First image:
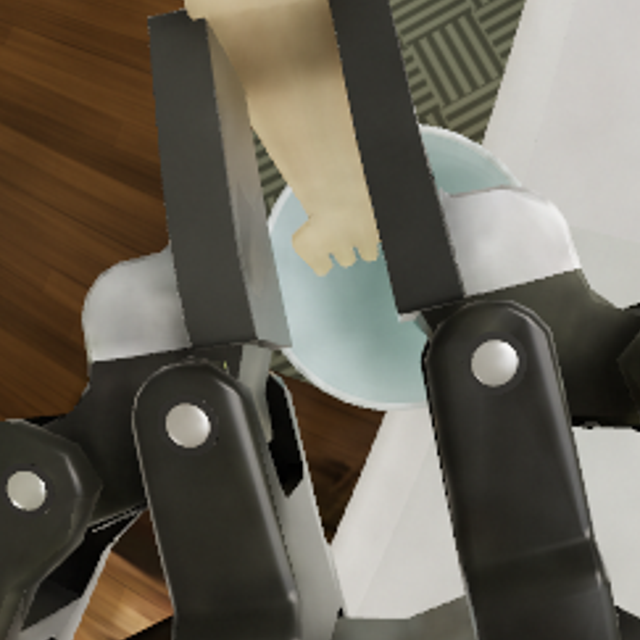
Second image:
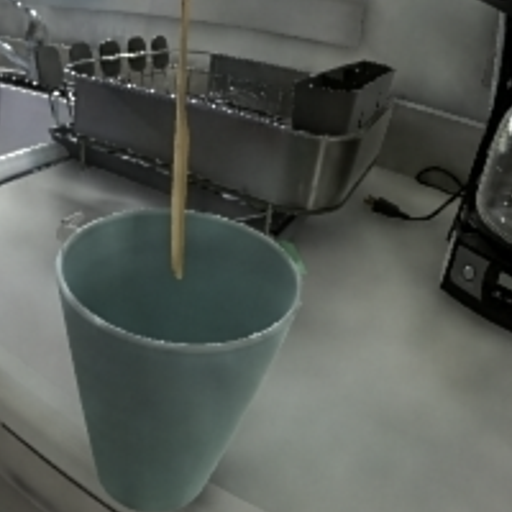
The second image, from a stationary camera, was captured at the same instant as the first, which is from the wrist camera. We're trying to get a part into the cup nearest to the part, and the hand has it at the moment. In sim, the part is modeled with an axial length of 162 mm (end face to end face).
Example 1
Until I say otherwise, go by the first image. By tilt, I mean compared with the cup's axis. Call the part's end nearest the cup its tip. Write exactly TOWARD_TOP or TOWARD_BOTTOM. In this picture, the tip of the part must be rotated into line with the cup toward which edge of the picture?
TOWARD_TOP
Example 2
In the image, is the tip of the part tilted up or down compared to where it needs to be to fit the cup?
down
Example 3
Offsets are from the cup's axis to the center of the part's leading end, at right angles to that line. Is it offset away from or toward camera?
Away
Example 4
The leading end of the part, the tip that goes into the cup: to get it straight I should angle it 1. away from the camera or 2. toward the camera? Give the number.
2
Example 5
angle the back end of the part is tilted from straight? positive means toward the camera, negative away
+10°
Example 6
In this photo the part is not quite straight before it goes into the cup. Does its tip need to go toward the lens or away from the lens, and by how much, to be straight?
Toward the lens, 10°
